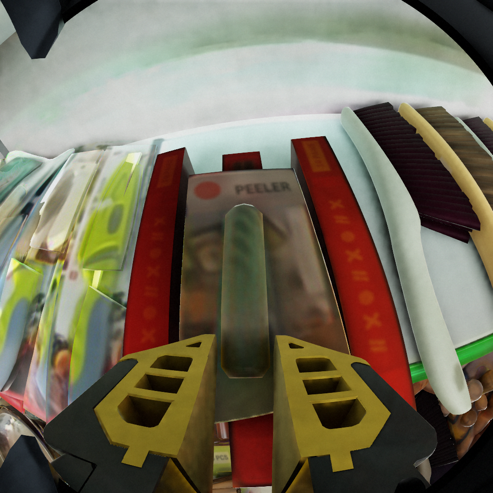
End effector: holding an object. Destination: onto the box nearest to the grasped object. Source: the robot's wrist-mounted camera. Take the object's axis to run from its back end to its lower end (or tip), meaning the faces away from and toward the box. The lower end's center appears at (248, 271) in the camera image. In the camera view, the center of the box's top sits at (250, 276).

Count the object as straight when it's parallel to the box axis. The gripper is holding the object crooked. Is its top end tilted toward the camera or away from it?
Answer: toward
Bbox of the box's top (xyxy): [221, 149, 302, 488]
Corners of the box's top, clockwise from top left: (221, 155), (259, 149), (302, 484), (231, 488)
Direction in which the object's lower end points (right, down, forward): [0.00, 0.53, 0.85]
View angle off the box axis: 26.1 deg
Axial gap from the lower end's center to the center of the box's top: 6.4 mm
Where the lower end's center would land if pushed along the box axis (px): (250, 276)
